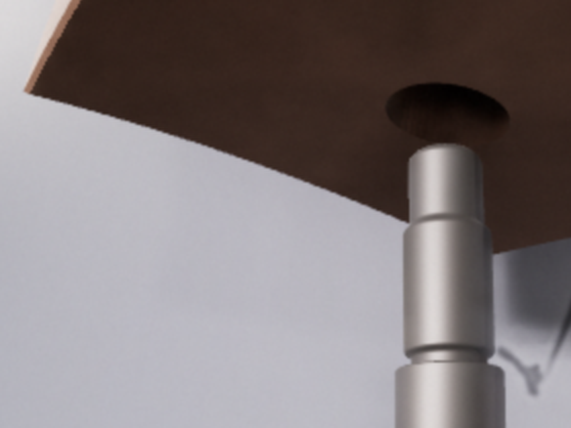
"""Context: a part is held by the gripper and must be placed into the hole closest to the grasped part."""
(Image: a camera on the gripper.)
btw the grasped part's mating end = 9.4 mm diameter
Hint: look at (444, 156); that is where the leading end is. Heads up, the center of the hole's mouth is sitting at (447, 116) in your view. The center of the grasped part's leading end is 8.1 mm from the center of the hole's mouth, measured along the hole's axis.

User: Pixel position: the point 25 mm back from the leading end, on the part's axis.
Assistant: (449, 375)

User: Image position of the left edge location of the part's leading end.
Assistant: (408, 155)

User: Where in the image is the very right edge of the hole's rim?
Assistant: (510, 126)

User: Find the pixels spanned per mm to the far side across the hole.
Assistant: 4.1

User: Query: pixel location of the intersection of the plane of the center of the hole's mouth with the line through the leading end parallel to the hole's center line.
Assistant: (453, 96)

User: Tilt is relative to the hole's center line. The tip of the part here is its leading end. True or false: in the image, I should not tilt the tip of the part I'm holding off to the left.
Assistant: True

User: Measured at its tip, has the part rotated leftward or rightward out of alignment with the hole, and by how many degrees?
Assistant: Leftward, 8.6°

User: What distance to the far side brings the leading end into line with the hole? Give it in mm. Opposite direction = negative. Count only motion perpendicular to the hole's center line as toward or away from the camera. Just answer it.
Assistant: +5

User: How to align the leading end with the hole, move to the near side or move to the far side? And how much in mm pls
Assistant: Far side, 5 mm

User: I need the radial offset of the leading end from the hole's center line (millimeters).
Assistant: 5 mm
